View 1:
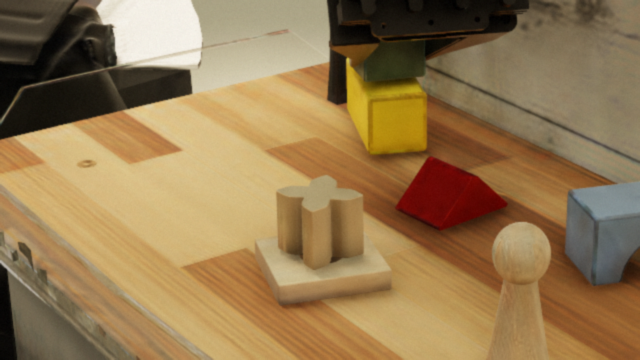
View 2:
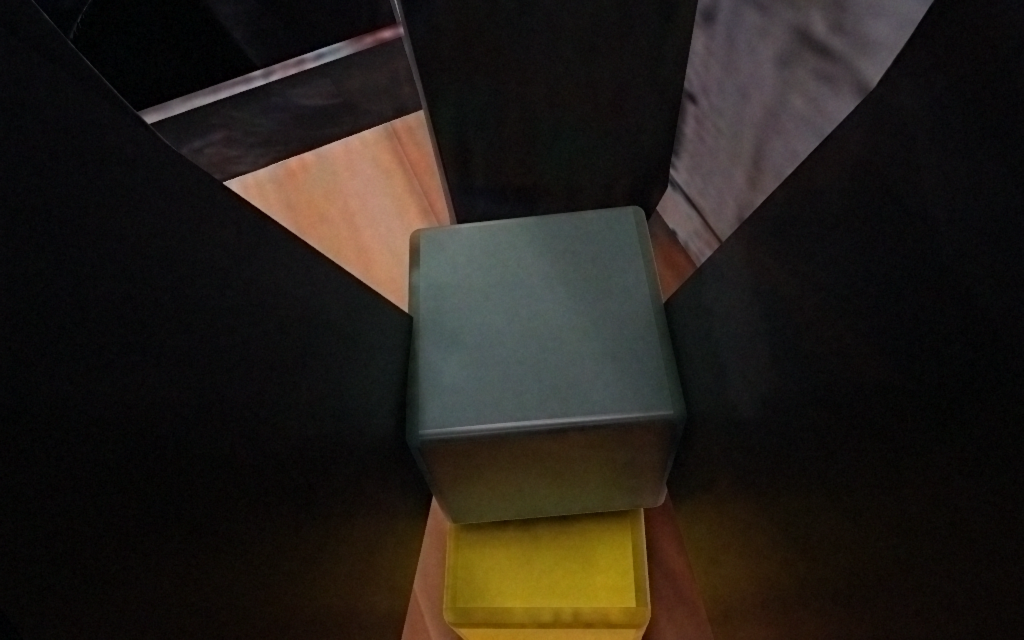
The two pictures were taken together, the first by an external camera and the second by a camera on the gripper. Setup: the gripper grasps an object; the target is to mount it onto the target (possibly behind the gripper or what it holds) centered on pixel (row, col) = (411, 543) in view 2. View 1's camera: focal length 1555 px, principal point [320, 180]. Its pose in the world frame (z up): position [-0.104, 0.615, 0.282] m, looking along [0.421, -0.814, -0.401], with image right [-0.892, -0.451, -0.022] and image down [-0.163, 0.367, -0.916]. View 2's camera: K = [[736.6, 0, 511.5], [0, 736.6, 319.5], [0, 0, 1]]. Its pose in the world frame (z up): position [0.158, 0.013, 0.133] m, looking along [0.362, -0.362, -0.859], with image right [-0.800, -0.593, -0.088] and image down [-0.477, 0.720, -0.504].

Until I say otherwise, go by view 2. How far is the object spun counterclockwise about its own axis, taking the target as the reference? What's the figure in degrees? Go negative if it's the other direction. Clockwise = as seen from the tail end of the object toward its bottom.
4.6
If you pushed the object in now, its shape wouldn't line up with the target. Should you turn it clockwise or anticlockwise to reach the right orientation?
Turn it clockwise.
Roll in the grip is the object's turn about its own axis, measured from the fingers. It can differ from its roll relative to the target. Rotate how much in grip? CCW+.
-2.4°
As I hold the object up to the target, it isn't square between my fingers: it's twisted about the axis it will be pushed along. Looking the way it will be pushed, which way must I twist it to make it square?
Clockwise
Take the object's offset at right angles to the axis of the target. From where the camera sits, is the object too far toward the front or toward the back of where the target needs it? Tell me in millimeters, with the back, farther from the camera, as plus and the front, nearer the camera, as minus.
-2.3 mm
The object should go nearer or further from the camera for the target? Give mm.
Further, 2.3 mm.
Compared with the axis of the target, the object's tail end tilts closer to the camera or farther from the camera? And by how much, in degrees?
2.4° farther
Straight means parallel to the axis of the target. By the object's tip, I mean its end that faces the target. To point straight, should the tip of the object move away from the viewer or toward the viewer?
away
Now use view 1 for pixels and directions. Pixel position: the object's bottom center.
[387, 71]
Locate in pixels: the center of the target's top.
[385, 73]
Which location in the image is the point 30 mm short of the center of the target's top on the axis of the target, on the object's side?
[384, 13]
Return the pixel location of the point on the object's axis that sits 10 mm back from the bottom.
[386, 50]
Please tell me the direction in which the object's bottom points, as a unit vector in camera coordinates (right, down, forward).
[0.03, 0.93, 0.36]
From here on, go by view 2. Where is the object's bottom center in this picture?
[545, 420]
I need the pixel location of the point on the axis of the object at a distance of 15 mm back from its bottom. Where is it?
[539, 371]
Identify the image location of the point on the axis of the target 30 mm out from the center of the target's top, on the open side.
[530, 308]
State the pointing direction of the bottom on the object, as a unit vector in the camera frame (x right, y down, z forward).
[0.09, 0.54, 0.84]
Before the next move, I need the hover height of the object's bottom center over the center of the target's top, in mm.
2.0
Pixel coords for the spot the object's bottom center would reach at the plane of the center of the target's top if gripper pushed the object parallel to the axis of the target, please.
[546, 425]
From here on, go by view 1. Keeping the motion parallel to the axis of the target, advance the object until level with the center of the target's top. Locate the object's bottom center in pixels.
[387, 75]
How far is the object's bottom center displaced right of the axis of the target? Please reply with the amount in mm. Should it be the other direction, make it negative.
0.8
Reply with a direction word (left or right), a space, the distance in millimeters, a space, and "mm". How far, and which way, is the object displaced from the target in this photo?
right 0.8 mm
